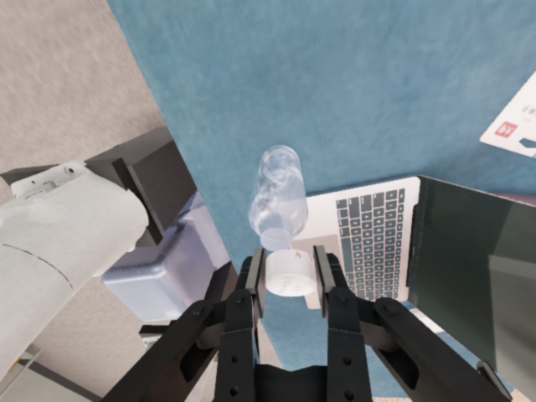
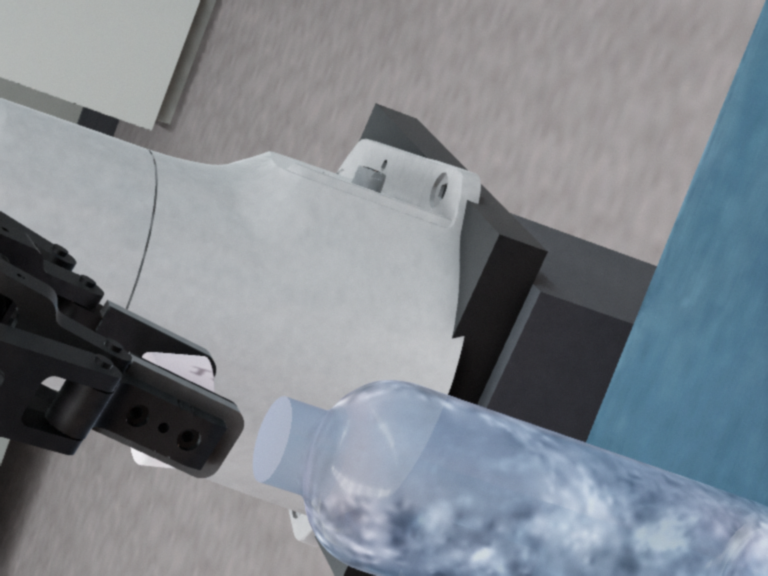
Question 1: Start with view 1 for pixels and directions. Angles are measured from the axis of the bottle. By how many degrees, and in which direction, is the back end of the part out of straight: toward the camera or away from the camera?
13°, away from the camera
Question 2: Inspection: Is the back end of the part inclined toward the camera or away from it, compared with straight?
The back end is inclined 13° away from the camera.
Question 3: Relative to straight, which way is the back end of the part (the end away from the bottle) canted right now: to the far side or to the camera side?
Far side
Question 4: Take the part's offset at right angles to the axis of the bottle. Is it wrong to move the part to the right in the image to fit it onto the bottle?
Yes
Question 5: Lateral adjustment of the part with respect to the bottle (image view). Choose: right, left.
Left
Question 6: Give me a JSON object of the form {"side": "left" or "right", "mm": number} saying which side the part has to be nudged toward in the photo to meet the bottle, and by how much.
{"side": "left", "mm": 10.2}
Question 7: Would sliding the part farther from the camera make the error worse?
No
